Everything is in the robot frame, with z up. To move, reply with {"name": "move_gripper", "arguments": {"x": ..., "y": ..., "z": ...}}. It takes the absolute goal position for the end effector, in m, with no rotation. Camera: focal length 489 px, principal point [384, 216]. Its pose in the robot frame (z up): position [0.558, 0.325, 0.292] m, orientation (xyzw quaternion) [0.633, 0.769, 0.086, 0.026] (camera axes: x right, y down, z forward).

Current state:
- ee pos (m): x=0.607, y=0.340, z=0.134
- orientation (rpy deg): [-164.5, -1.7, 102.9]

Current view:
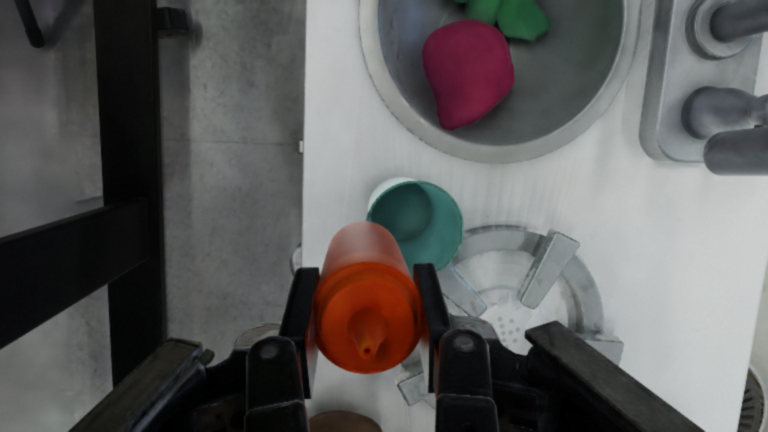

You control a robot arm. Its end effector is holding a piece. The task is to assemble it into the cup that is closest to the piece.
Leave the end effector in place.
{"name": "move_gripper", "arguments": {"x": 0.607, "y": 0.340, "z": 0.134}}
